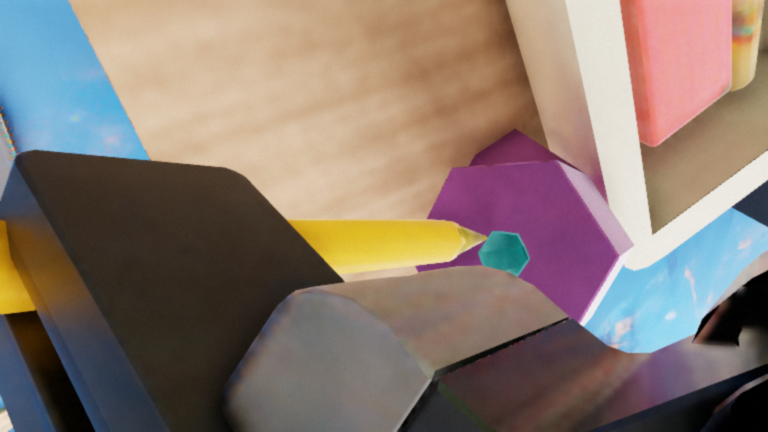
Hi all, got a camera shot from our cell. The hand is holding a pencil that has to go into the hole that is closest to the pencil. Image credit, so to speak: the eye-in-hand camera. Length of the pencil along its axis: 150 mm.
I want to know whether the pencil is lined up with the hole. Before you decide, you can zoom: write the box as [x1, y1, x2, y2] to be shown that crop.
[400, 160, 570, 330]
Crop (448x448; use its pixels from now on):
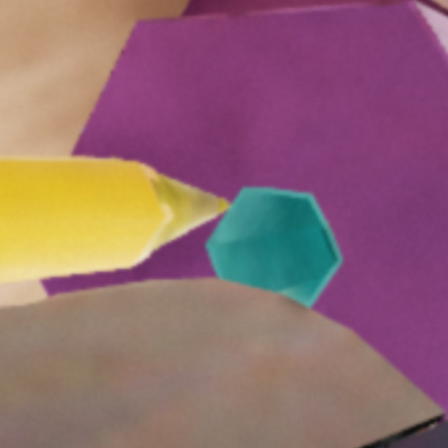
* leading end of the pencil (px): [228, 205]
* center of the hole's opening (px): [272, 252]
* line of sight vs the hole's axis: 16°
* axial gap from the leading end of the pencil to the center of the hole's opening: 2.7 mm
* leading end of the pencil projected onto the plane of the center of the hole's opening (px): [239, 203]
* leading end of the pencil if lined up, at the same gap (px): [263, 254]
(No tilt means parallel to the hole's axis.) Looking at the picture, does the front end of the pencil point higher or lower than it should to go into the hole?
lower
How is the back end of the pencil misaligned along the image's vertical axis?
Tilted up
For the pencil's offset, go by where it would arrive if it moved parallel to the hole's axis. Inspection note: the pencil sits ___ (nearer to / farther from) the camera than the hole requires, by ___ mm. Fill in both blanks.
Farther from, 2.0 mm
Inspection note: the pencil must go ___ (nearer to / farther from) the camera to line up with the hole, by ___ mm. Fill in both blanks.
Nearer to, 2.0 mm
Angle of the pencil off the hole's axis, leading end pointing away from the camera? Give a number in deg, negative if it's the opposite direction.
-8
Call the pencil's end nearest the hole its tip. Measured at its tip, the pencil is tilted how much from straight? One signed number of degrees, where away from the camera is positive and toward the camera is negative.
-8°
